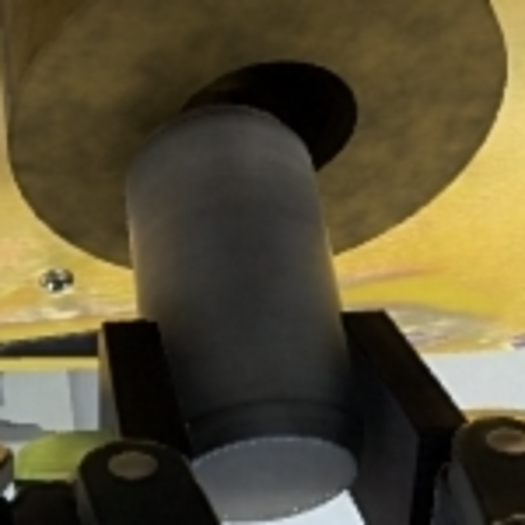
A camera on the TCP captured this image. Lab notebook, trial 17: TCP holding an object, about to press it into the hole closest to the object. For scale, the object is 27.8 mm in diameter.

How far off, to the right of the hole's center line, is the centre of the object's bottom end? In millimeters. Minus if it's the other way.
-8.3
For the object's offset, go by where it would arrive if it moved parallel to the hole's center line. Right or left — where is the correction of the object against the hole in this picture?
Right
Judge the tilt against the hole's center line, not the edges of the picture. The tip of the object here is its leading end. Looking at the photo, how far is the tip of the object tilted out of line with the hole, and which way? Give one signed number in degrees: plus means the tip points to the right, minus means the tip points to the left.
3°
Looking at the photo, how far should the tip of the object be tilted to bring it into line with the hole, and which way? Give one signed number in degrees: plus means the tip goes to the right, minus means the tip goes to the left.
-3°
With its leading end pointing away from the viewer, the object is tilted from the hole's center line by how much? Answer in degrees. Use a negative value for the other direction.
+2
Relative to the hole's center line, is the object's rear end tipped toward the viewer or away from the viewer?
Toward
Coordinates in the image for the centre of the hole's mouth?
(264, 129)
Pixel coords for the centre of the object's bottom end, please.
(215, 159)
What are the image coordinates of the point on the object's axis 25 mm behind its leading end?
(237, 295)
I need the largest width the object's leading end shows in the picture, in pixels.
166 px
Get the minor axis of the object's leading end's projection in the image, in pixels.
110 px
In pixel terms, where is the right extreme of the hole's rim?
(357, 106)
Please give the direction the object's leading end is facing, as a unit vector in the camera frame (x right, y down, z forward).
[-0.02, -0.77, 0.64]
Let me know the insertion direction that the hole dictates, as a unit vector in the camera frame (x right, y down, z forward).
[-0.07, -0.78, 0.62]
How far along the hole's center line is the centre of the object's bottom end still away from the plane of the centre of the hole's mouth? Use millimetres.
2.2 mm
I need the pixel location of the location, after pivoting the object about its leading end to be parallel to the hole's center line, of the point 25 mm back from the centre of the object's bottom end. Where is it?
(247, 297)
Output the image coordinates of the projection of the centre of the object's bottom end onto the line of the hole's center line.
(267, 140)
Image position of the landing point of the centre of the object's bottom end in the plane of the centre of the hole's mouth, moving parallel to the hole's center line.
(212, 148)
